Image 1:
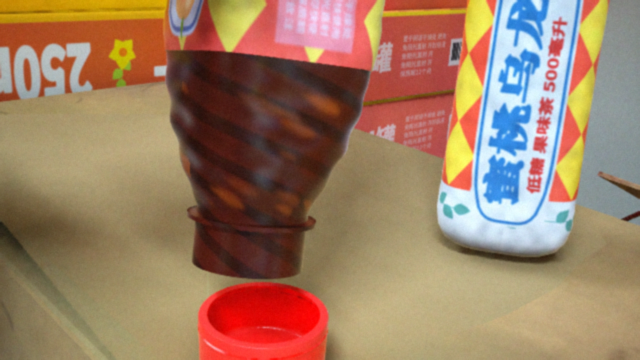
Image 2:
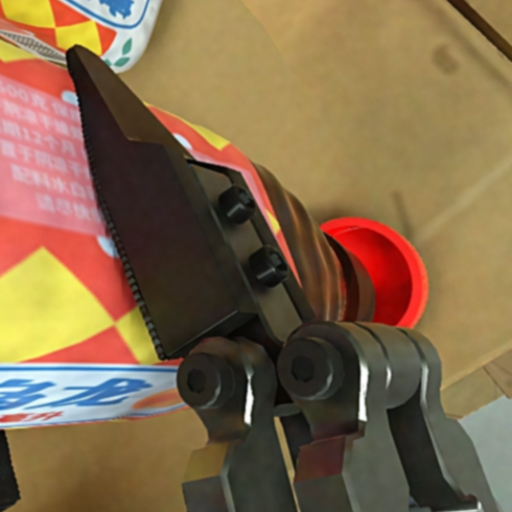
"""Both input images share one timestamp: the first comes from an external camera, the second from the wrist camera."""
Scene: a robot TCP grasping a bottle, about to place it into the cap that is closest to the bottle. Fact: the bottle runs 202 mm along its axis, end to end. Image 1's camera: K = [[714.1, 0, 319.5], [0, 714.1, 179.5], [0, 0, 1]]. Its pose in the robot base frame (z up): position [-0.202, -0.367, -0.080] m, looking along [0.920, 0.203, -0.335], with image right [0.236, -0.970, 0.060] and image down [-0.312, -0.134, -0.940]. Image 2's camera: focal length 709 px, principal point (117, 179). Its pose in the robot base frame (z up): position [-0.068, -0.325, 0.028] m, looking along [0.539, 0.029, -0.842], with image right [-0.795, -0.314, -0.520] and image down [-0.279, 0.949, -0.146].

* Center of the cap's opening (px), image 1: (263, 312)
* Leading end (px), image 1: (247, 264)
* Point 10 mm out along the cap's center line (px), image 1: (265, 283)
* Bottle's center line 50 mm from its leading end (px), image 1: (263, 101)
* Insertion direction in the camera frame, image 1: [-0.06, 0.94, 0.33]
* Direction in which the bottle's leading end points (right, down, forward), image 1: [-0.10, 0.99, 0.11]
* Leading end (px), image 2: (318, 300)
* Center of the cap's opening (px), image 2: (351, 283)
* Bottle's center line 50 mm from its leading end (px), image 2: (215, 283)
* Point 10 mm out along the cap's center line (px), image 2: (342, 282)
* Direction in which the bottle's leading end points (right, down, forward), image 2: [0.69, 0.20, 0.70]
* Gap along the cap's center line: 13 mm
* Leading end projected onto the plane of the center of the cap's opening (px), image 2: (331, 300)
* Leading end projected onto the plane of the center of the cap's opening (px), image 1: (246, 302)
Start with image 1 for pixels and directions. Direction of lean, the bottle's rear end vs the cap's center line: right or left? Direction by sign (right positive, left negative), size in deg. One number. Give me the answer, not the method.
4
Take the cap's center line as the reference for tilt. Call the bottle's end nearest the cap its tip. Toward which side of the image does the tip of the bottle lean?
Left
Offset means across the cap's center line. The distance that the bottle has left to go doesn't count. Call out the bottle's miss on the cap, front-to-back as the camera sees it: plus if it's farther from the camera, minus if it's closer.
+6 mm
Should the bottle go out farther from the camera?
No
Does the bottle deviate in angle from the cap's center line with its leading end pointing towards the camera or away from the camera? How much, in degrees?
Towards, 13°
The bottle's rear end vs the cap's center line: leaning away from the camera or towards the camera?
Away
